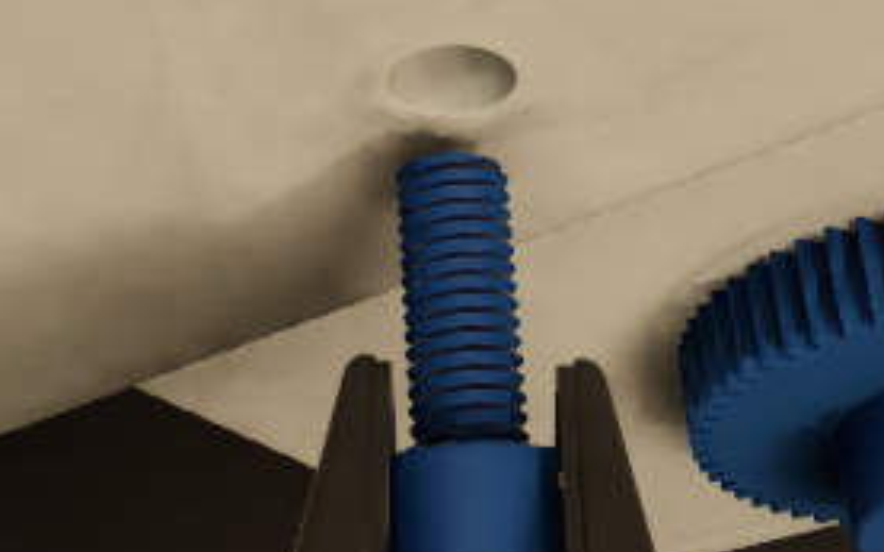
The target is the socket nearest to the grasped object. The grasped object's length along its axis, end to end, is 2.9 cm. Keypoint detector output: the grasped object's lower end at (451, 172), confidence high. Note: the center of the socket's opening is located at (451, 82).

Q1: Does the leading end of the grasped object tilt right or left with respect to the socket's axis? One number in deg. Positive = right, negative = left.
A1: -1
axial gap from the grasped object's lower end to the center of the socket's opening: 3.2 mm
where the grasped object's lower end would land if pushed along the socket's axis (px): (449, 135)
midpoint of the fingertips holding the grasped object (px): (483, 404)
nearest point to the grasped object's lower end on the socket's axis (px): (454, 121)
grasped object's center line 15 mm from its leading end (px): (465, 379)

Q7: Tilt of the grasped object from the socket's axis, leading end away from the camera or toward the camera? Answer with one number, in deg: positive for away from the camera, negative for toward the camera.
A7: -9

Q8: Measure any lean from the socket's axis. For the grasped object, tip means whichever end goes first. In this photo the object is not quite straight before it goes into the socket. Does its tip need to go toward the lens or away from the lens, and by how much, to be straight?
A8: Away from the lens, 9°
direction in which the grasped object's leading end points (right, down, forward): [-0.02, -0.88, 0.48]
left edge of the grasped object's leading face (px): (395, 175)

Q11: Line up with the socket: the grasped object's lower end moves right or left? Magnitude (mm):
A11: 0.4 mm right
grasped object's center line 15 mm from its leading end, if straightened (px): (462, 367)

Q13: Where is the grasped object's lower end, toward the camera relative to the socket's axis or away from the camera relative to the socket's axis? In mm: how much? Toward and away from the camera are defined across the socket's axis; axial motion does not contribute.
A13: 7.1 mm away

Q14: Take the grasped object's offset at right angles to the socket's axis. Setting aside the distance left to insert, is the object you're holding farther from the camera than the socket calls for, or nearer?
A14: Farther
